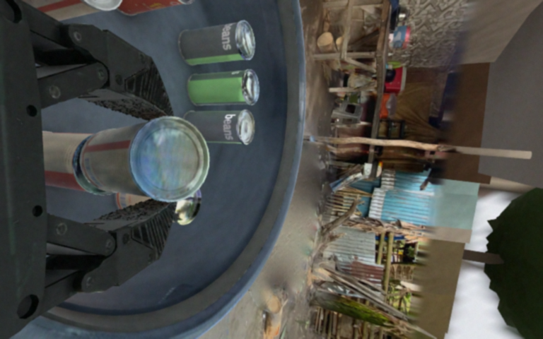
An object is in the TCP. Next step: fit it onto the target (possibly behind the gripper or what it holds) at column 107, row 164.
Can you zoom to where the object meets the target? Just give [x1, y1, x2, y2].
[30, 10, 290, 270]
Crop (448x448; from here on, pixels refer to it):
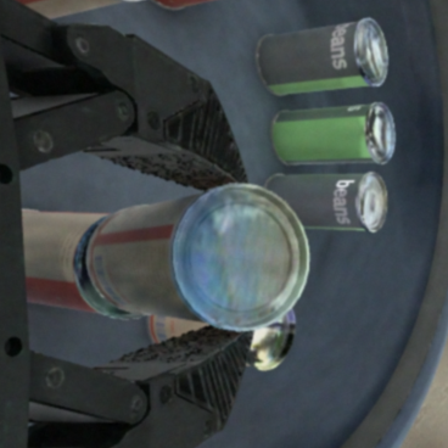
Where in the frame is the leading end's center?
(150, 260)
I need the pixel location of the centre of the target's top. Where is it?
(134, 265)
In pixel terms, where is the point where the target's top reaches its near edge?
(77, 261)
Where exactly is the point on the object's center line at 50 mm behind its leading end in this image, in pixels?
(199, 258)
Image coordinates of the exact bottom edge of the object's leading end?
(145, 314)
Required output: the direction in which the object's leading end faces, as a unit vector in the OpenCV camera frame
[-0.76, -0.01, 0.65]
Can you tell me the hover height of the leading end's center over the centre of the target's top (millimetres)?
9.9 mm
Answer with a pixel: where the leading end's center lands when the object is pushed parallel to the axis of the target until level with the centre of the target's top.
(135, 258)
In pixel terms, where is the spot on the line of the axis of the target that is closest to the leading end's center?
(149, 267)
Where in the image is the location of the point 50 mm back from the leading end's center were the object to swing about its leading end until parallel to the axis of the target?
(231, 267)
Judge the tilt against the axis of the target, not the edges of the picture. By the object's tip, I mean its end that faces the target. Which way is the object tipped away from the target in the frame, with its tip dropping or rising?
dropping
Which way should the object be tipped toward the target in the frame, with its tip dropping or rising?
rising
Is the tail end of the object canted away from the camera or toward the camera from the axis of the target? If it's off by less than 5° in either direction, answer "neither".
toward
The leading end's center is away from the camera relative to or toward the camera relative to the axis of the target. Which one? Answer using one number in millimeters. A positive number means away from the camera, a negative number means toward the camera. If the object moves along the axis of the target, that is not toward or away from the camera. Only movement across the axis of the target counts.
0.2
